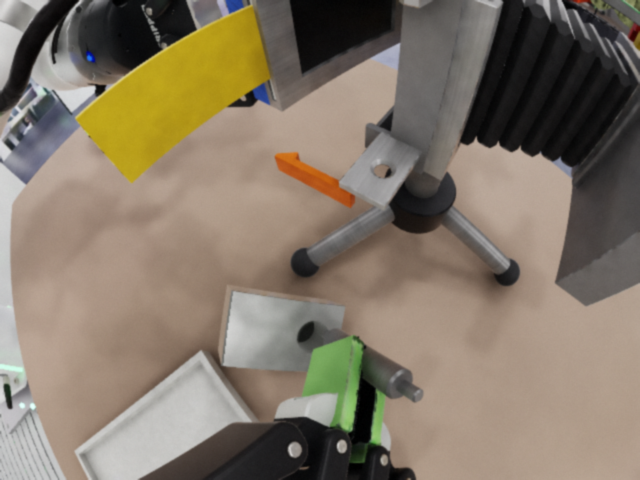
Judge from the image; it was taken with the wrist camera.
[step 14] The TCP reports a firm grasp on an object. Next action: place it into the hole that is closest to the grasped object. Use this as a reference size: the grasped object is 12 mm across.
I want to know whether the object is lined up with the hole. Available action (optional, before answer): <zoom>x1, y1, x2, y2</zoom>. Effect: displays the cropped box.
<zoom>270, 280, 380, 390</zoom>
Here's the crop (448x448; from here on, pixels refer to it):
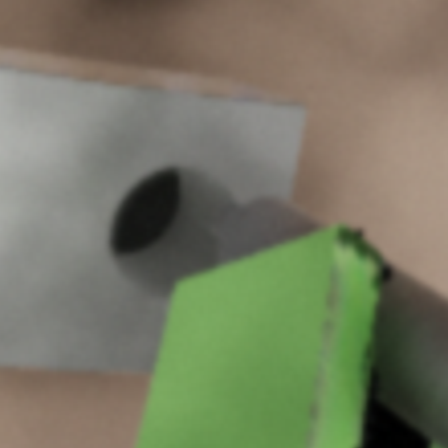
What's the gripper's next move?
Tilt the object's rear end 5 degrees up in the image, pivoting on its leading end. Shift the object 4.6 mm left and 3.0 mm down in the image. Then push it straight in.
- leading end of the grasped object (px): (225, 216)
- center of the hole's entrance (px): (177, 233)
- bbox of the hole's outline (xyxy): [110, 166, 240, 298]
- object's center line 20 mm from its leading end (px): (304, 273)
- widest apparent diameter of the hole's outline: 138 px
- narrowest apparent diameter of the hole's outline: 124 px
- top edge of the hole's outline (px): (176, 166)
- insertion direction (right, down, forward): [-0.39, 0.05, 0.92]
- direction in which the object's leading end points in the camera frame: [-0.42, -0.04, 0.91]
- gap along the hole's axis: 4.9 mm
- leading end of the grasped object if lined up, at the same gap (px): (191, 243)
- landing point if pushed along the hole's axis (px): (210, 207)
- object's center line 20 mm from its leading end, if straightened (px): (299, 260)
